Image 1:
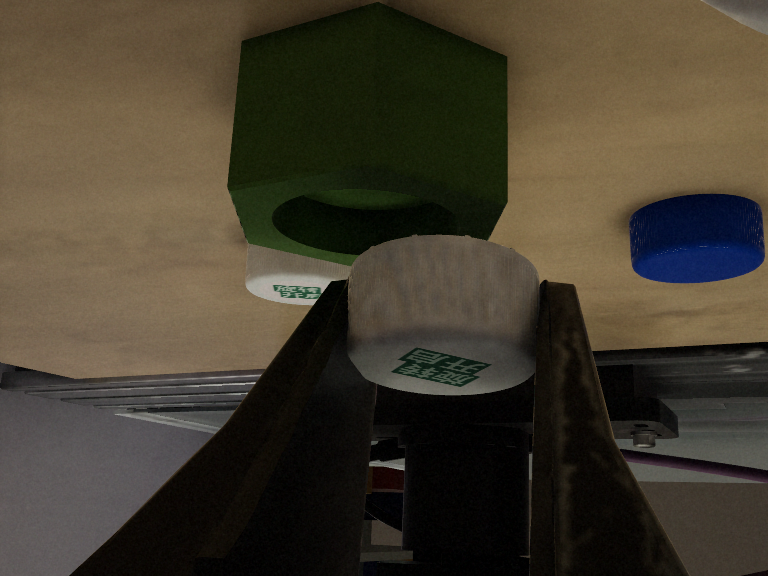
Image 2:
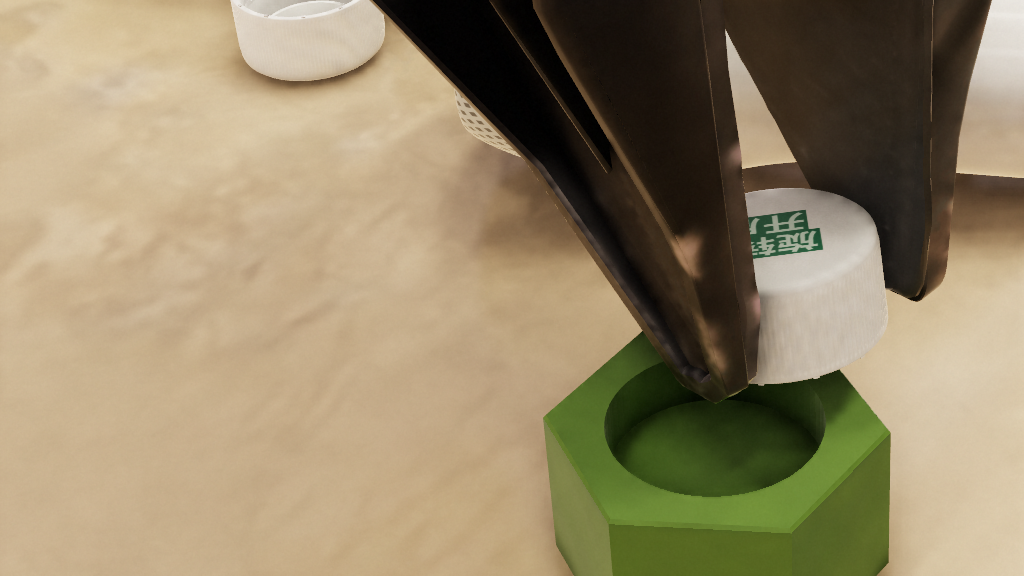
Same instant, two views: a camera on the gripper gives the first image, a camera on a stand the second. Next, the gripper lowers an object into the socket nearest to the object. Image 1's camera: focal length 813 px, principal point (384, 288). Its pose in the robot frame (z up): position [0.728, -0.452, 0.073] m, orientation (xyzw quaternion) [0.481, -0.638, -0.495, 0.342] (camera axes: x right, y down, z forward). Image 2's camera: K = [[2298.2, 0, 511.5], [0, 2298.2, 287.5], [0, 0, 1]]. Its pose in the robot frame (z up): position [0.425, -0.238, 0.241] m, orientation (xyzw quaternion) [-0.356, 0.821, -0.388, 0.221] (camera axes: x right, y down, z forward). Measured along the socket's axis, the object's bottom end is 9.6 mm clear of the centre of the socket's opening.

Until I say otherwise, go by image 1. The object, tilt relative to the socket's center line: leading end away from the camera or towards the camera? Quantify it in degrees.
away, 8.7 deg

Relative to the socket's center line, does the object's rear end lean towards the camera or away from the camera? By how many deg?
towards, 8.7 deg

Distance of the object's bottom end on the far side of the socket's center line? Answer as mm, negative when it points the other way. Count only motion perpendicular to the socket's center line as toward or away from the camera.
-3

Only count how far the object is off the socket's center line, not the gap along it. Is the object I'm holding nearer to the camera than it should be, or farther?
It's nearer than it should be.

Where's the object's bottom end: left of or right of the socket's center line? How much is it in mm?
right, 13 mm

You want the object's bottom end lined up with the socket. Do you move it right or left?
left
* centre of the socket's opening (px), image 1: (366, 226)
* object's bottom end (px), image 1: (443, 278)
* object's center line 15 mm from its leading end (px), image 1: (440, 366)
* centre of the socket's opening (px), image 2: (714, 421)
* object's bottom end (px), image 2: (782, 328)
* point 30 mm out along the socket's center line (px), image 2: (706, 252)
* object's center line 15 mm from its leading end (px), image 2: (769, 237)
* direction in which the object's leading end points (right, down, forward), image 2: [0.17, 0.86, 0.49]
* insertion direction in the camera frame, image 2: [0.09, 0.79, 0.60]
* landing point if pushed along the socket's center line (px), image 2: (783, 380)
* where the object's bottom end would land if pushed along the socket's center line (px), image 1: (444, 221)
